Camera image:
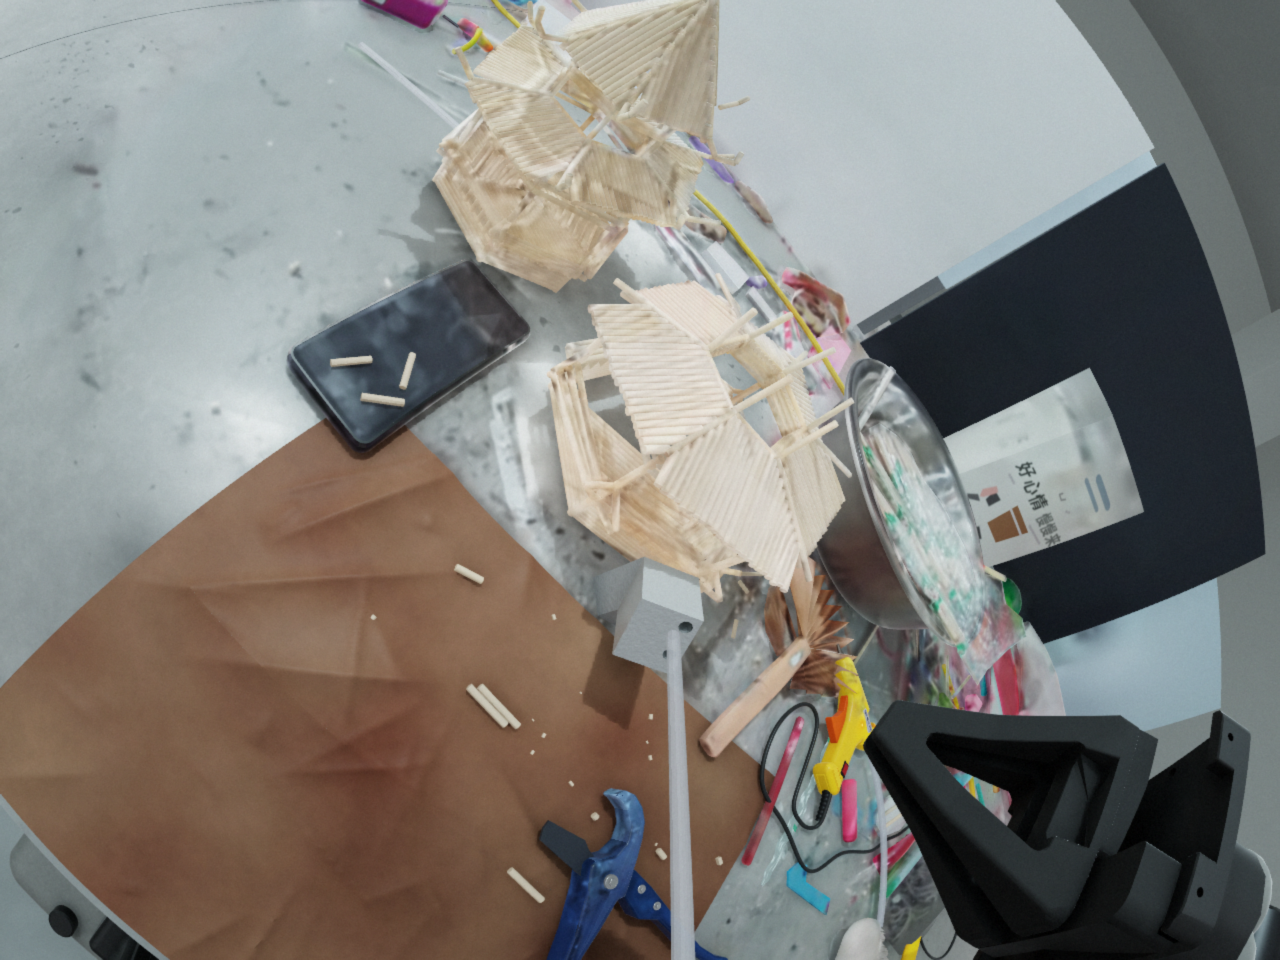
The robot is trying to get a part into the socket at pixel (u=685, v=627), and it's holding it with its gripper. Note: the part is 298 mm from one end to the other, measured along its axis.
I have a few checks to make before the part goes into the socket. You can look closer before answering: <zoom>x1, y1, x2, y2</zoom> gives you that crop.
<zoom>620, 610, 720, 710</zoom>
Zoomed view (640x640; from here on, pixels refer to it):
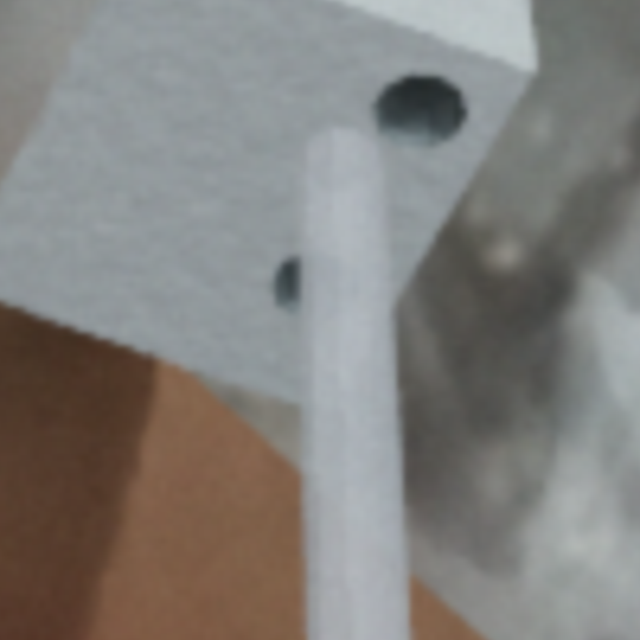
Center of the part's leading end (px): (340, 161)
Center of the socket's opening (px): (419, 111)
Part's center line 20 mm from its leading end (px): (346, 315)
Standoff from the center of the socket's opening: 0.011 m
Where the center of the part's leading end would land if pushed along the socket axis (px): (337, 82)
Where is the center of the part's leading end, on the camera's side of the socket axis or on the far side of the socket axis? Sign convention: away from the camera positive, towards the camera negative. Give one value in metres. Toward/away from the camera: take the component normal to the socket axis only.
-0.003
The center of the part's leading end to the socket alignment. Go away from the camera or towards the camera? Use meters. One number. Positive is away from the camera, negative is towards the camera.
0.003
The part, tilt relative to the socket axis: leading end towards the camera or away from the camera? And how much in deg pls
0°
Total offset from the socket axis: 0.008 m
